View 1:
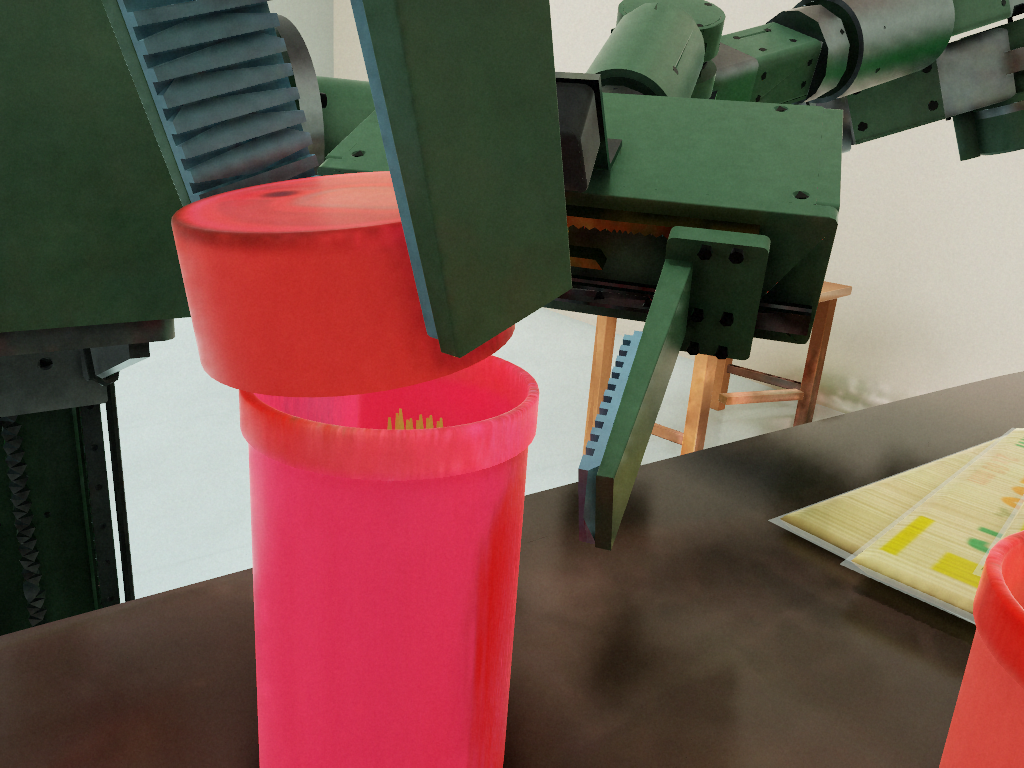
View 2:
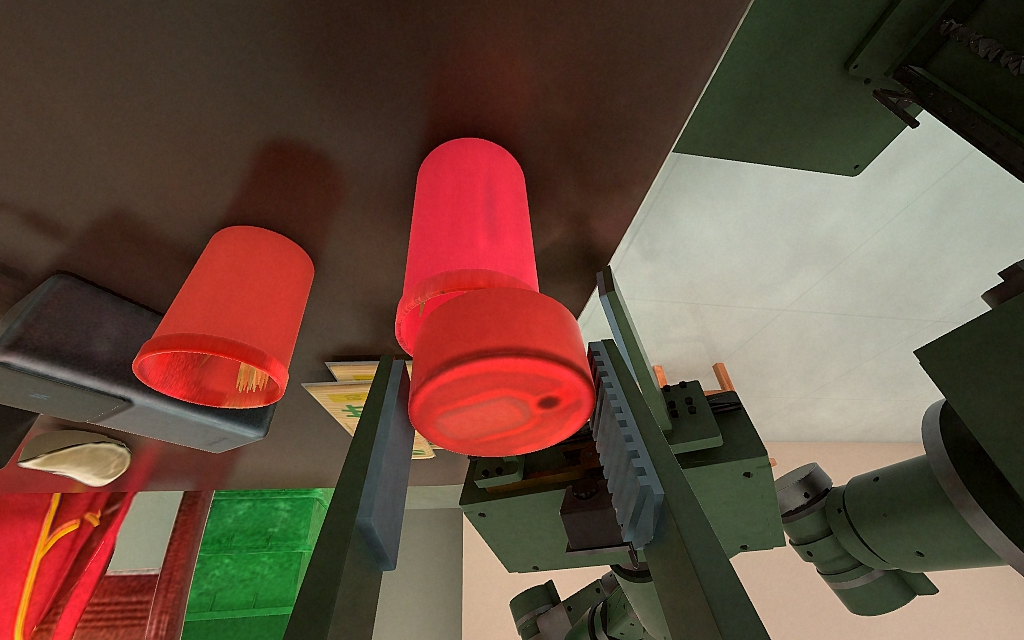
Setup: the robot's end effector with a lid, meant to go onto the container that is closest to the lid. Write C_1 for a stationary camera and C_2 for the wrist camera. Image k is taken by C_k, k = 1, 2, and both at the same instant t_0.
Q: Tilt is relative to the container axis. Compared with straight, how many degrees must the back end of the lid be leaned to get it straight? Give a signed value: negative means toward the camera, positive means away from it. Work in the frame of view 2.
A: +9°
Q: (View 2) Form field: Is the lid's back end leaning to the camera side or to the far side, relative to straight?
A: The back end leans 9° to the camera side.
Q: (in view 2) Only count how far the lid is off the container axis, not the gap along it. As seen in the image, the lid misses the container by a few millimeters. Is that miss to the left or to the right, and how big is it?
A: To the right, 8.2 mm
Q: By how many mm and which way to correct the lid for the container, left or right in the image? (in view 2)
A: 8.2 mm left
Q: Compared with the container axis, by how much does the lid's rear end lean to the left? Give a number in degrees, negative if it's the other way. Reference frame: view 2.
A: -1
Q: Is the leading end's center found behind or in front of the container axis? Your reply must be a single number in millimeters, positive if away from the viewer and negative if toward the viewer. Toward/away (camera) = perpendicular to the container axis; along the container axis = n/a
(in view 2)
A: -0.5
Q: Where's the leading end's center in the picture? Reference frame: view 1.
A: (362, 332)
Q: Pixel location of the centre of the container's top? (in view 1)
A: (393, 378)
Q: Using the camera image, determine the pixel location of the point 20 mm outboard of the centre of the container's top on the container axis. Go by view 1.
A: (396, 255)
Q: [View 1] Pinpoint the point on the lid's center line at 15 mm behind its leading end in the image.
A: (349, 243)
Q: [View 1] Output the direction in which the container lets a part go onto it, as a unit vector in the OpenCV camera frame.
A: [-0.07, 0.95, 0.31]
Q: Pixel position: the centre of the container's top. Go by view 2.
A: (472, 336)
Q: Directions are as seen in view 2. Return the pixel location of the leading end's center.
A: (499, 350)
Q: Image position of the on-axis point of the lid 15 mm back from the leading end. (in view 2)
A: (502, 391)
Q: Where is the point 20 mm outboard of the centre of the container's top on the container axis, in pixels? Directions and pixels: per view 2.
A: (472, 394)
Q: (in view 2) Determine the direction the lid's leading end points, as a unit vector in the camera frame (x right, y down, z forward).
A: [-0.08, -0.70, 0.70]
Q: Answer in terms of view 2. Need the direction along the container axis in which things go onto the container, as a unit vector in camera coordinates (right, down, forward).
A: [-0.06, -0.81, 0.58]
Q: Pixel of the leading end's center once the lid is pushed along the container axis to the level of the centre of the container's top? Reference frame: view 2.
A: (498, 334)
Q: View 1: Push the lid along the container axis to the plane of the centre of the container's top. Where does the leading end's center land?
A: (362, 365)
